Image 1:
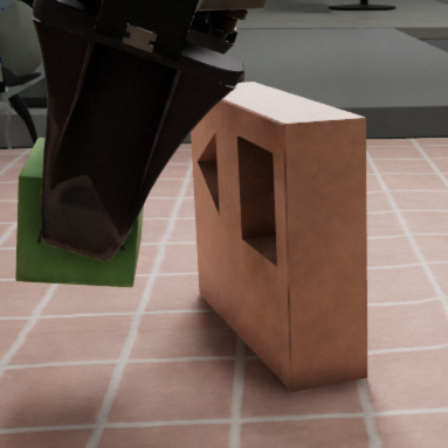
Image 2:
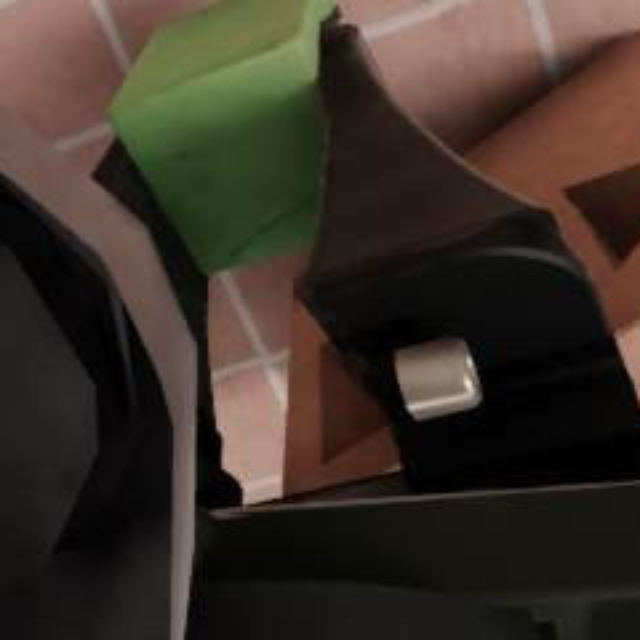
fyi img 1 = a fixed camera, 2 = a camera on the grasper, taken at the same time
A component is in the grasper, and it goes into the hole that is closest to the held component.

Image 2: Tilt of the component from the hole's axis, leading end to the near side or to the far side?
Far side
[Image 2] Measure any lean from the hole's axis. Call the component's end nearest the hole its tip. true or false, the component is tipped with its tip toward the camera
false
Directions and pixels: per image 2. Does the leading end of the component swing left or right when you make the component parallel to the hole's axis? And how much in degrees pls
11.8° right
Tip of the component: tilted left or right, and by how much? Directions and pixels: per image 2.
Left by 11.8°
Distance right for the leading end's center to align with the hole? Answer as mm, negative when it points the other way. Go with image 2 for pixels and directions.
-8.1
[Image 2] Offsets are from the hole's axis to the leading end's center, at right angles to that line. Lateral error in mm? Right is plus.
8.1 mm
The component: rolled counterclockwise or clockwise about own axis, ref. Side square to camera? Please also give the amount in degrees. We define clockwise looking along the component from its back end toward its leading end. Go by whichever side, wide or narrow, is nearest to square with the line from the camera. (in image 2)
22.3° clockwise
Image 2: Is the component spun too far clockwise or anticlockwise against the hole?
clockwise
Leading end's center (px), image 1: (141, 215)
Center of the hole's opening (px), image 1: (256, 198)
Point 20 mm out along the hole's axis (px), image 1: (195, 205)
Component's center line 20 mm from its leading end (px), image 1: (75, 209)
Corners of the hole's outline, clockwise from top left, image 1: (237, 135), (273, 153), (277, 266), (241, 239)
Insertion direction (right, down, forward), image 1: [0.90, -0.12, 0.41]
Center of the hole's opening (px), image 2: (391, 353)
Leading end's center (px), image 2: (300, 193)
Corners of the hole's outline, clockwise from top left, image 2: (319, 346), (452, 255), (486, 363), (319, 467)
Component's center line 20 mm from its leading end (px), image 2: (252, 105)
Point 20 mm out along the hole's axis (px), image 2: (324, 282)
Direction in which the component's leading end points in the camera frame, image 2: [0.44, 0.80, 0.41]
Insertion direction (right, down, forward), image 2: [0.66, 0.72, 0.21]
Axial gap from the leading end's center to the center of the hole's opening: 35.6 mm
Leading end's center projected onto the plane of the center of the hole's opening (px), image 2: (420, 323)
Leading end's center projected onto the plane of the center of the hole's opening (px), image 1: (249, 203)
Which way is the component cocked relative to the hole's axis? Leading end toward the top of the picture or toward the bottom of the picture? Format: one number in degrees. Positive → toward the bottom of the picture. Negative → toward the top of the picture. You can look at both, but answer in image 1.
11.7
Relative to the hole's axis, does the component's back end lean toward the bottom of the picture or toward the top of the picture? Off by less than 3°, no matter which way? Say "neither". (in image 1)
Up
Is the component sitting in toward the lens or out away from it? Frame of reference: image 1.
out
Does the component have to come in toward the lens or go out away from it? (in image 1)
in
